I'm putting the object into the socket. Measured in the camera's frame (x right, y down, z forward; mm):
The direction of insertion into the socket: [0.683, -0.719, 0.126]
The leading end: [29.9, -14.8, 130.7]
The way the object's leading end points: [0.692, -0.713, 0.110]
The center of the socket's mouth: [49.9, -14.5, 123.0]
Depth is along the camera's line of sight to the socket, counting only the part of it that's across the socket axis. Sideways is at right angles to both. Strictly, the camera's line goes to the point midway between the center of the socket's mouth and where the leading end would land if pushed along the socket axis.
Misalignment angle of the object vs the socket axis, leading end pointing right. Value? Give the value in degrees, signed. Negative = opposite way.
0.7

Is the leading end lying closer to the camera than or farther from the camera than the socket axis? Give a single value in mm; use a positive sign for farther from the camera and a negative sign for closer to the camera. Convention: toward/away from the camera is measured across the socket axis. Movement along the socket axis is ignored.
7

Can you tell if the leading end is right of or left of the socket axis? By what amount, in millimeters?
16 mm left

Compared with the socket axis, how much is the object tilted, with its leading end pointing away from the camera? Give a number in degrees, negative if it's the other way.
-0.8
